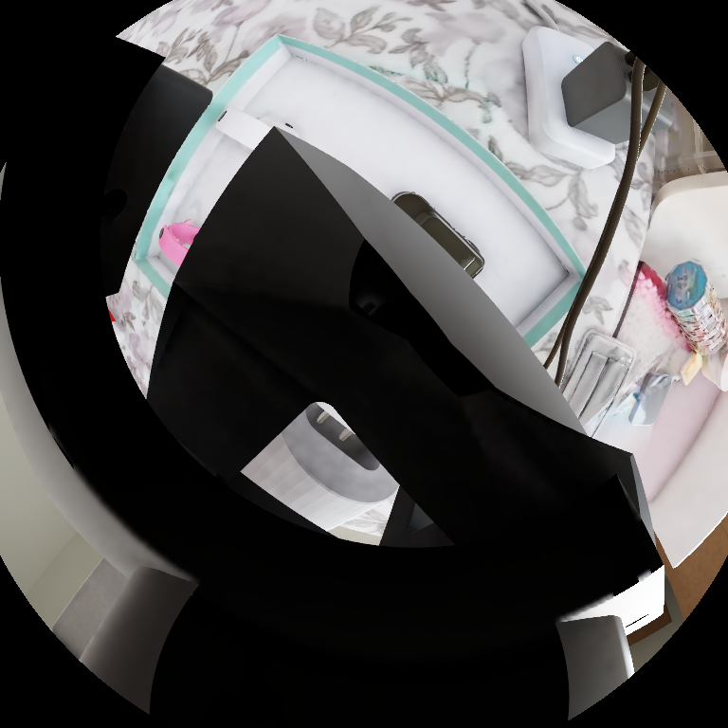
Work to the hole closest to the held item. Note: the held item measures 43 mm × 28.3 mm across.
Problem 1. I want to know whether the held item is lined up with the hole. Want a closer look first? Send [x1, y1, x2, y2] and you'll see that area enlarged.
[180, 310, 390, 520]
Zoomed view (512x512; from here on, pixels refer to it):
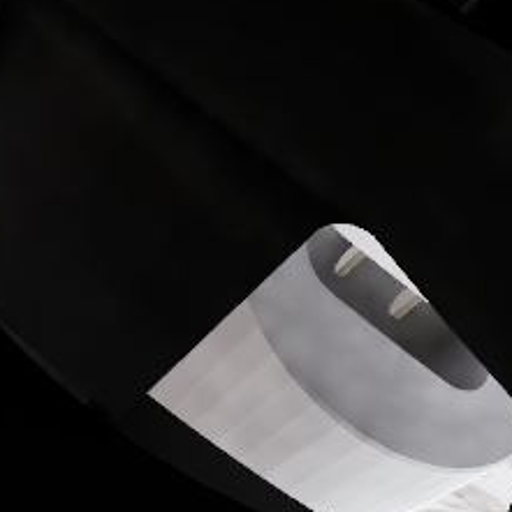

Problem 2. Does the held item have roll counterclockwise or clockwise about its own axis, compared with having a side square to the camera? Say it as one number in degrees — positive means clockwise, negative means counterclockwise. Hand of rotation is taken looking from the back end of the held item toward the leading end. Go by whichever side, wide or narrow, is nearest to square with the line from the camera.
-17

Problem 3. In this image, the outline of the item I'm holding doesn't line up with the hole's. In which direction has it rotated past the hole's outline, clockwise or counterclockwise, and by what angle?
Counterclockwise, 2°.

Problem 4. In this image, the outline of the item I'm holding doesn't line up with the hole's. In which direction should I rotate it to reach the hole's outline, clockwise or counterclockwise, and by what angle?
Clockwise, 2°.

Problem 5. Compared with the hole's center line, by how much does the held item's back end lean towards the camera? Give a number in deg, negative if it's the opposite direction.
-1

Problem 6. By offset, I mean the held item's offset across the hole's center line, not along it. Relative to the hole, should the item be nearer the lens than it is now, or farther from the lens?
Farther

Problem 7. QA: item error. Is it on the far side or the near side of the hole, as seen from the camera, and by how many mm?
Near side, 15 mm

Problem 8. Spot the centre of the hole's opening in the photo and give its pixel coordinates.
[409, 291]

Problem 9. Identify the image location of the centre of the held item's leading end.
[364, 291]

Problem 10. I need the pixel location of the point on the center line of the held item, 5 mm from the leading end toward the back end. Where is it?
[381, 277]

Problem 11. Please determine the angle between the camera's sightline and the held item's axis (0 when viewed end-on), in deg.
53°

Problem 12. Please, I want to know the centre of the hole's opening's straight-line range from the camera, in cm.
14.0 cm

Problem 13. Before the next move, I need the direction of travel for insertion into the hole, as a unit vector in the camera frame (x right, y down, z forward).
[-0.65, 0.65, 0.40]

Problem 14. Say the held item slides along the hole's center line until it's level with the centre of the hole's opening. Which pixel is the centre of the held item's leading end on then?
[355, 300]

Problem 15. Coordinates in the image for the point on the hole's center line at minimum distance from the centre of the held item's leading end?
[418, 283]
